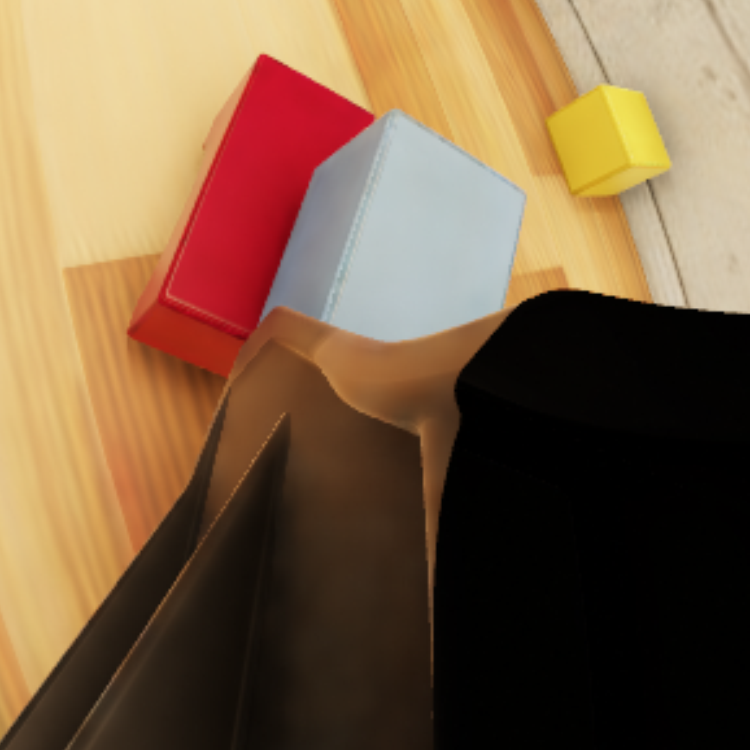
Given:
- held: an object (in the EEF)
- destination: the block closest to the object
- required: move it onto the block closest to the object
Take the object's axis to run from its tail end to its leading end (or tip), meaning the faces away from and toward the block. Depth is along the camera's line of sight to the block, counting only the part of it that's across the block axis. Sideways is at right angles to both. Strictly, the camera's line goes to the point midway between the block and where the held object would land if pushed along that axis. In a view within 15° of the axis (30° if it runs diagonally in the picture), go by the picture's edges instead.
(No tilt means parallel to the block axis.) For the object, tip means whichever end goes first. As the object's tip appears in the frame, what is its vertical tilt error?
Tip tilted up
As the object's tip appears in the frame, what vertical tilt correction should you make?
Tip tilted down
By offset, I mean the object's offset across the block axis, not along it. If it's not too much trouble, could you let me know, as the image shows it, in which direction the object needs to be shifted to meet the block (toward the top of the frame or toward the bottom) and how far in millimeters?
Toward the top of the frame, 27.9 mm
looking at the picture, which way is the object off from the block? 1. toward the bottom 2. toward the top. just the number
1
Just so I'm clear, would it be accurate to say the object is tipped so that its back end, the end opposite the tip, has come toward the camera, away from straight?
Yes
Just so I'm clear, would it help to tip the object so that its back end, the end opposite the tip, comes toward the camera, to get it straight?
No
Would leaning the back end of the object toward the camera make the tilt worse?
Yes
